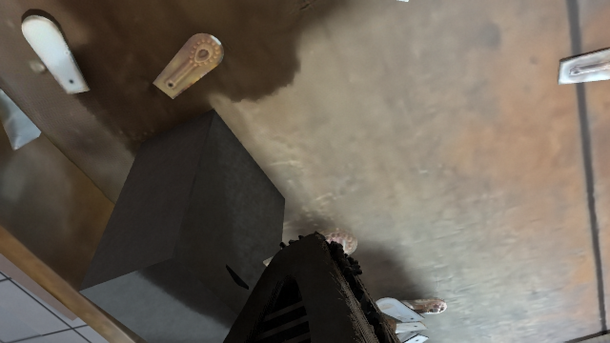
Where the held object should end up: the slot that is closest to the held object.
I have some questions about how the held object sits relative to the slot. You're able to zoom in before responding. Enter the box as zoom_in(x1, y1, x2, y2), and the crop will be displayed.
zoom_in(150, 133, 360, 343)
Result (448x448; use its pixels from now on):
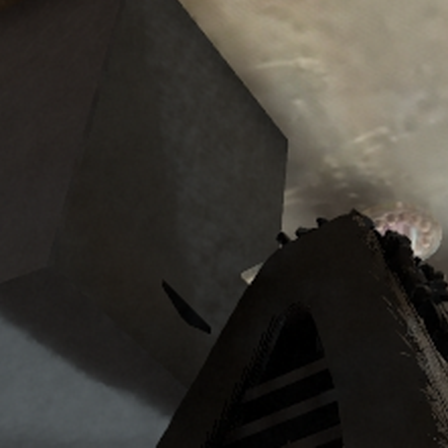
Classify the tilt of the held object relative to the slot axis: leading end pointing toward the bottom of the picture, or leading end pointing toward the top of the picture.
Down
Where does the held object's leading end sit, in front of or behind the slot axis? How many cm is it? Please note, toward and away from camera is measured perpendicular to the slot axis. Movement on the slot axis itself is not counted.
Behind, 0.23 cm
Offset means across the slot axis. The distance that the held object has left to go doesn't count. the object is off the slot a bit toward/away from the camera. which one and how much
away, 2.3 mm
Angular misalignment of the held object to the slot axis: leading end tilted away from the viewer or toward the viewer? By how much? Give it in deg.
Away, 3 deg
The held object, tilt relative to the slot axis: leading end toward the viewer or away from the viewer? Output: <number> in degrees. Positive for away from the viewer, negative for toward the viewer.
3
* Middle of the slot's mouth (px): (186, 312)
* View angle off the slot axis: 60 deg
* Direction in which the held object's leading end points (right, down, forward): [-0.84, 0.40, 0.38]
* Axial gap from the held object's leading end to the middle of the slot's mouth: 1.07 cm
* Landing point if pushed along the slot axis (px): (195, 312)
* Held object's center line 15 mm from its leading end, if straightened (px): (355, 260)
